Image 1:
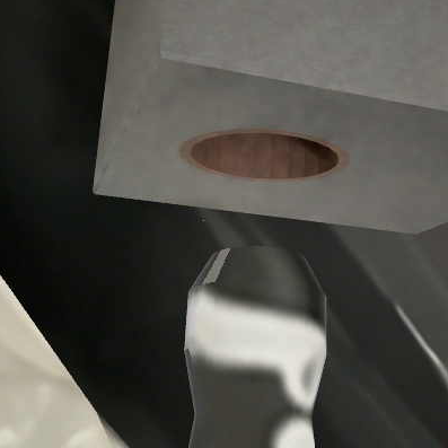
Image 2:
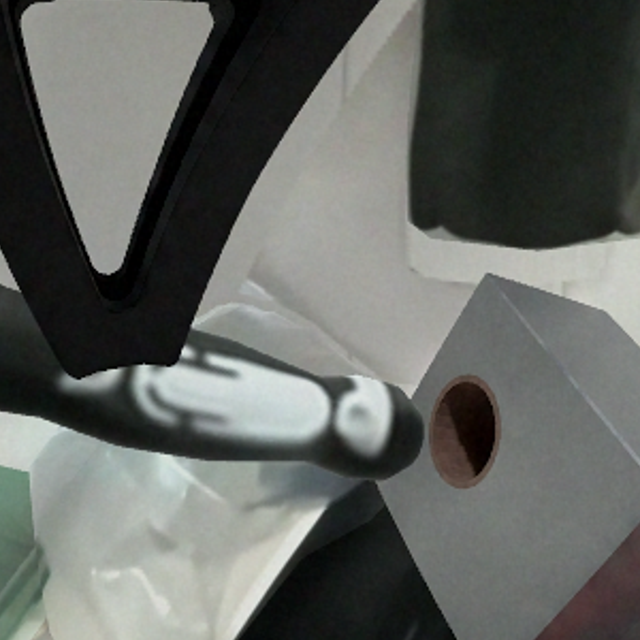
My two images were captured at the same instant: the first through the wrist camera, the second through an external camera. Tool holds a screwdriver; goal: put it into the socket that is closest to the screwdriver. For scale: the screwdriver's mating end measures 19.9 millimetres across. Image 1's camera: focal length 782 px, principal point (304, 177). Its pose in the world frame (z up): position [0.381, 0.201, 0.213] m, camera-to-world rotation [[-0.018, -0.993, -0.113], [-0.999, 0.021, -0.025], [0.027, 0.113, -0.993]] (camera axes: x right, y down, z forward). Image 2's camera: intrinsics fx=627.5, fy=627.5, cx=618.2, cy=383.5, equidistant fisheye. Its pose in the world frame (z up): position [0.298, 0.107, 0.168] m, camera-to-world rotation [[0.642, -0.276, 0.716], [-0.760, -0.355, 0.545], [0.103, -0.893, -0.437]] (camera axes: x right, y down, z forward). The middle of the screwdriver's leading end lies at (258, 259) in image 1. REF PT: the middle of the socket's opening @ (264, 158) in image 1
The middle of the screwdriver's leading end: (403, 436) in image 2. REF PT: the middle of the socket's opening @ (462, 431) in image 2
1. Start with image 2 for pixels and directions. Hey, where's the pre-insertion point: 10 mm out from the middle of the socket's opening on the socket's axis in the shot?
(426, 428)
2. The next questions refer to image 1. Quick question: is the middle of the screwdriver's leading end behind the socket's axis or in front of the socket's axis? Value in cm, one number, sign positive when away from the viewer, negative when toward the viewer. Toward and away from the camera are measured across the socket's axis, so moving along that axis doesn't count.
0.22
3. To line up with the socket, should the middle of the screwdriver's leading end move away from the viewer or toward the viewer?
toward
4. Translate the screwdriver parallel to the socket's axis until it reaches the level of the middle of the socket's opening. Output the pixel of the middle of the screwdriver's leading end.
(264, 162)
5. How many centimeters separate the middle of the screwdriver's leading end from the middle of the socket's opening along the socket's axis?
1.51 cm
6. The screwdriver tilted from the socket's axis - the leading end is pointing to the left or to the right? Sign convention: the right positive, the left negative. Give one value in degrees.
-1
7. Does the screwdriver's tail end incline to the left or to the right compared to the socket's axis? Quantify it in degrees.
right, 1°
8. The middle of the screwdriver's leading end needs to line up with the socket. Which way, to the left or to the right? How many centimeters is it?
right, 0.01 cm
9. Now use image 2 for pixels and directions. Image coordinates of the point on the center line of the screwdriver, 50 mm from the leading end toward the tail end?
(173, 389)
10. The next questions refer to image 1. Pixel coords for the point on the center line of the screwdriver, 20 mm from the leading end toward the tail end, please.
(253, 399)
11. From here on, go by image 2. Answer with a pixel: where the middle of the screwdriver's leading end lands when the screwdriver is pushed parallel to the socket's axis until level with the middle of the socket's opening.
(459, 440)
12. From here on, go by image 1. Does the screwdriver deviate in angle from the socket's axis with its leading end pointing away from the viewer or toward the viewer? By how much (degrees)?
away, 6°
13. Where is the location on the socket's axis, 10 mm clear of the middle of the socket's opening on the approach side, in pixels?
(261, 222)
